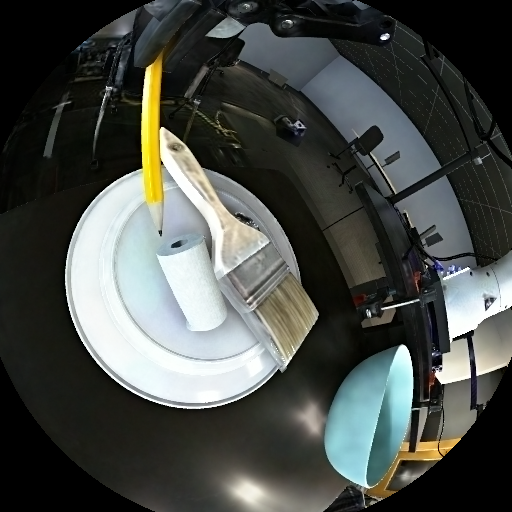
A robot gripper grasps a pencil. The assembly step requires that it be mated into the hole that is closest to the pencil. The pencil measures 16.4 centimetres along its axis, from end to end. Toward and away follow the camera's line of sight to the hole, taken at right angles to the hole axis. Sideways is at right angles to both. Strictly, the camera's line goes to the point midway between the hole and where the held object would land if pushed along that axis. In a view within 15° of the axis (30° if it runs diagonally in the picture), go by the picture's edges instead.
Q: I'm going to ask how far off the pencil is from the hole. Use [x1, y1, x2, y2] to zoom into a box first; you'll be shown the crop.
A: [120, 150, 250, 280]
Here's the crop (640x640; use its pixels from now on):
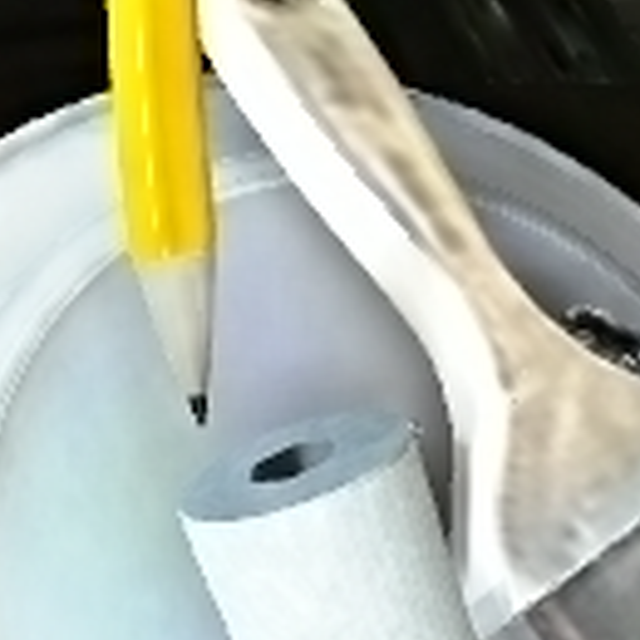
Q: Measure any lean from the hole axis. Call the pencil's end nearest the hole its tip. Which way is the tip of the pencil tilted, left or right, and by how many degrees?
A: Left, 9 degrees
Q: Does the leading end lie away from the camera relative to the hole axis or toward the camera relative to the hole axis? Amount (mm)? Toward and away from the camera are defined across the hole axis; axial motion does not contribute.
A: toward, 2 mm
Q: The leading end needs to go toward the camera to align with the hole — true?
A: no
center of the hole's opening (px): [292, 461]
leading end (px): [202, 425]
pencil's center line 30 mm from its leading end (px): [156, 52]
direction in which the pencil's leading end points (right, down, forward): [0.07, 0.94, 0.34]
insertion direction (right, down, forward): [0.16, 0.87, 0.47]
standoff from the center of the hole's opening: 6 mm
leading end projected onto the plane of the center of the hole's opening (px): [227, 494]
